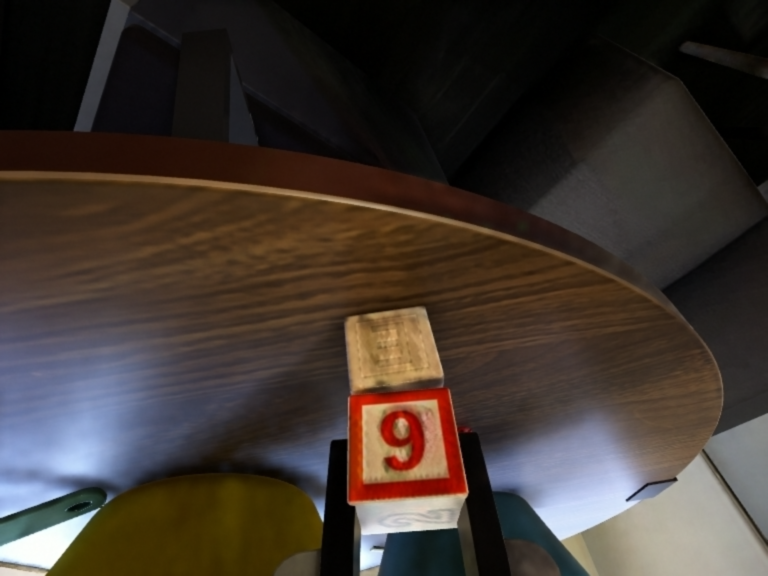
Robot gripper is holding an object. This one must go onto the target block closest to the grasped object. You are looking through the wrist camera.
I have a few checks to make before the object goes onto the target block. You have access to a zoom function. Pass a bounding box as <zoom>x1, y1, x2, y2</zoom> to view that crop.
<zoom>290, 340, 500, 550</zoom>
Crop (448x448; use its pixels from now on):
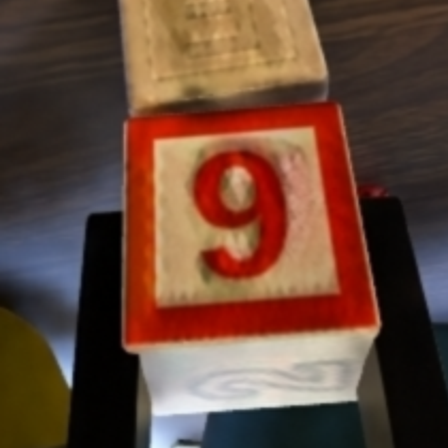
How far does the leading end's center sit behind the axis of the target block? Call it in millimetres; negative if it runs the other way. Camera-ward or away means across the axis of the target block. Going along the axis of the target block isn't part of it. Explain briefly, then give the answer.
Leading end at [234, 157], target block at [233, 141]
Gap along the axis ≈ 2.4 mm
Pushed straight on, it lands at [232, 142]
Its miss has a component of 0.8 px away from the viewer
Scale that way ≈ 3.09 px/mm
Offset = 0.8 / 3.09 = 0.3 mm
Final answer: 0.3
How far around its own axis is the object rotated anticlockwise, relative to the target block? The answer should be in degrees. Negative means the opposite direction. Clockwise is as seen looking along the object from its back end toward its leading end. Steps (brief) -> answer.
Across its leading end, its midline runs from [135, 164] to [334, 150]
Matched to the target block, that would run from [135, 165] to [334, 150]
So it's rolled about 0°
Final answer: 0
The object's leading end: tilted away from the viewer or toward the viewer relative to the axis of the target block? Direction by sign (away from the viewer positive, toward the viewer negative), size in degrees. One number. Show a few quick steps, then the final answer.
If it were straight, the object would be seen about 64° from end-on
It's seen about 63° from end-on
Its back end leans 64 - 63 = 1° toward the viewer, so its leading end points away from the viewer
Final answer: 1
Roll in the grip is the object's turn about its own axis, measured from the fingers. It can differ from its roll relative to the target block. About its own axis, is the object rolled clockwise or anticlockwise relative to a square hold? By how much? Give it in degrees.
anticlockwise, 2 degrees
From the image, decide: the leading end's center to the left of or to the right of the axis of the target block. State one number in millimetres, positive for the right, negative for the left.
-0.1
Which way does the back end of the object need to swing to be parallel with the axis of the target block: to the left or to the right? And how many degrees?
right, 5 degrees
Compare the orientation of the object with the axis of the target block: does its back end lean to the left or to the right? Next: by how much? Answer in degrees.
left, 5 degrees
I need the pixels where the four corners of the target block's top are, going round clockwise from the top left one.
[125, 109], [331, 77], [324, 169], [148, 197]
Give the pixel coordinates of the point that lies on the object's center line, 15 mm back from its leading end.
[243, 260]
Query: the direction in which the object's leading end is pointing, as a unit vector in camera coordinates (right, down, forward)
[-0.05, -0.72, 0.70]
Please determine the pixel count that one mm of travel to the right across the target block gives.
6.7
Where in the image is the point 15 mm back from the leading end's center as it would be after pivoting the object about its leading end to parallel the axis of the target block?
[252, 259]
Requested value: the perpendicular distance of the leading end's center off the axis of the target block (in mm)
0.3 mm
